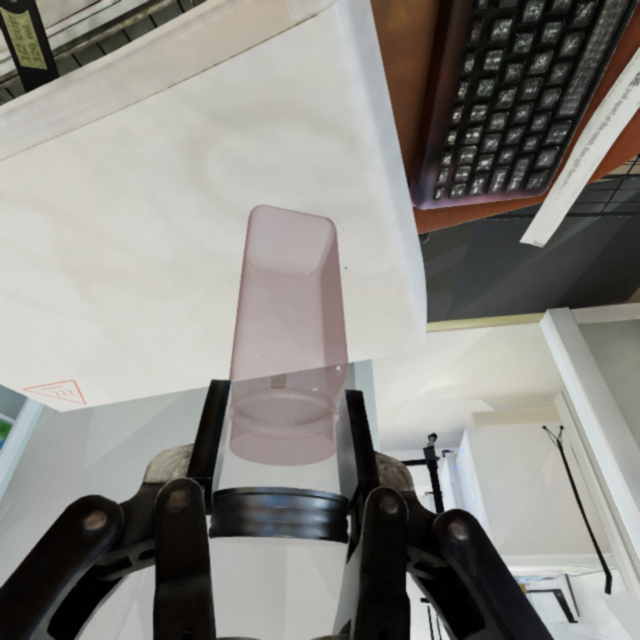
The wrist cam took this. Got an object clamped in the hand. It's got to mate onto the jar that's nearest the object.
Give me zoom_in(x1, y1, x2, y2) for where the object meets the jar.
zoom_in(170, 360, 410, 600)
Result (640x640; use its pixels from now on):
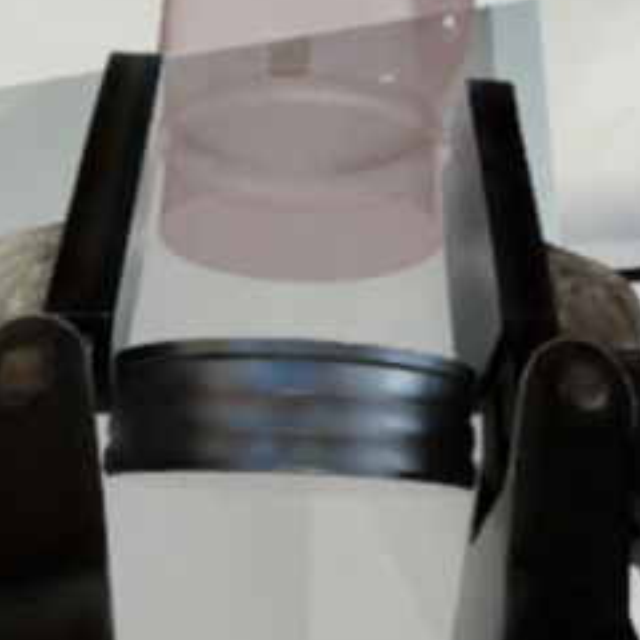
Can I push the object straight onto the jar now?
No. Swing the object's back end 3.9 deg toward the viewer, pivoting on its leading end. Then push it straight on.
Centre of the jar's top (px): (303, 240)
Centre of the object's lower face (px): (295, 371)
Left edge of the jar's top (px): (157, 234)
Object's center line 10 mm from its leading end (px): (288, 466)
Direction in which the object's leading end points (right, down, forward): [0.03, -0.84, 0.55]
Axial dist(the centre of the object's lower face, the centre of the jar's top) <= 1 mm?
No
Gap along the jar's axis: 16 mm
